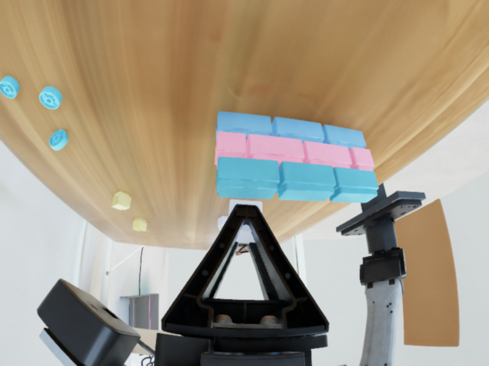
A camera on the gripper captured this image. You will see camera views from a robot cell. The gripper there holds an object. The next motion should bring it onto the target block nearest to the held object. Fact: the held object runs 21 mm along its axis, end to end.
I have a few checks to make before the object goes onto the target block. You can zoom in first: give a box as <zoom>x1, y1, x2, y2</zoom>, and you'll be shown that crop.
<zoom>190, 150, 300, 260</zoom>
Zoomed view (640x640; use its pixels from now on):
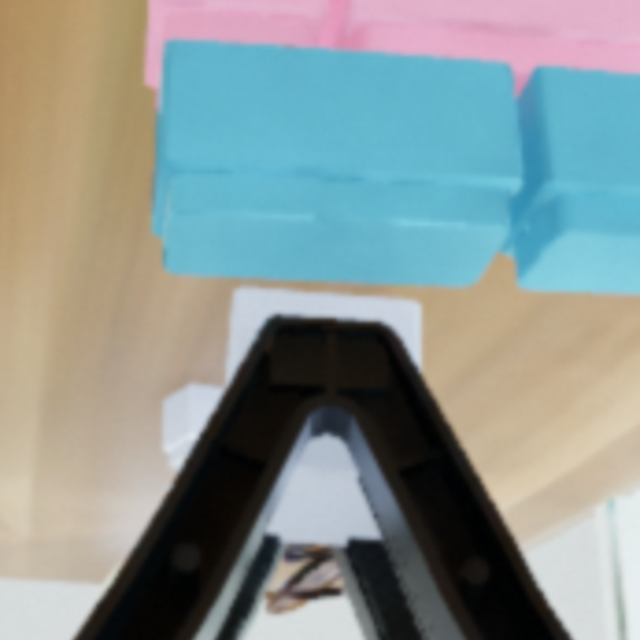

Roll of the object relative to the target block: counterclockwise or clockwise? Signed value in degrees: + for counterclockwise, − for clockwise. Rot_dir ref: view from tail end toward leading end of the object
4

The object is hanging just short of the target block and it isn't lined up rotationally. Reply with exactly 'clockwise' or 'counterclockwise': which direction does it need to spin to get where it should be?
clockwise

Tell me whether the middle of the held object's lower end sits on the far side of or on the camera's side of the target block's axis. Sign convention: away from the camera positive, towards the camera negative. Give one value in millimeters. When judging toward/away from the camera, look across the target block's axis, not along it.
4.1

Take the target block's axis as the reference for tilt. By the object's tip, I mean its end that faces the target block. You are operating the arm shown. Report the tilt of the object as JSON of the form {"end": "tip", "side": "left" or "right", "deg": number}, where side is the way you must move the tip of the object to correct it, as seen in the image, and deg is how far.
{"end": "tip", "side": "left", "deg": 3}

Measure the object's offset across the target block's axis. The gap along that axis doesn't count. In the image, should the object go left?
No

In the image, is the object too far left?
Yes

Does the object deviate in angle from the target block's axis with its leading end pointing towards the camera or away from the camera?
away

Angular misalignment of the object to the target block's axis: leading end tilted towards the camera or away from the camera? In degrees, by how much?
away, 14°

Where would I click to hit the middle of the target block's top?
[332, 253]

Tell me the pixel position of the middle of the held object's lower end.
[319, 344]

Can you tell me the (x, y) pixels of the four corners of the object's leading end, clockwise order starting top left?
[233, 284], [421, 298], [396, 396], [227, 384]

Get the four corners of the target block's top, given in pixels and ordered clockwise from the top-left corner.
[168, 211], [516, 228], [475, 289], [160, 275]

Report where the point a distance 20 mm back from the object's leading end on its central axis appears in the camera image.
[313, 503]

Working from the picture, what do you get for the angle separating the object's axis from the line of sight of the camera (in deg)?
56°

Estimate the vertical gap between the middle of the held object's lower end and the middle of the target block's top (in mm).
9.2 mm

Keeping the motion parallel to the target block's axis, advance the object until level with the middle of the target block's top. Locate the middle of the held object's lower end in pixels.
[318, 267]
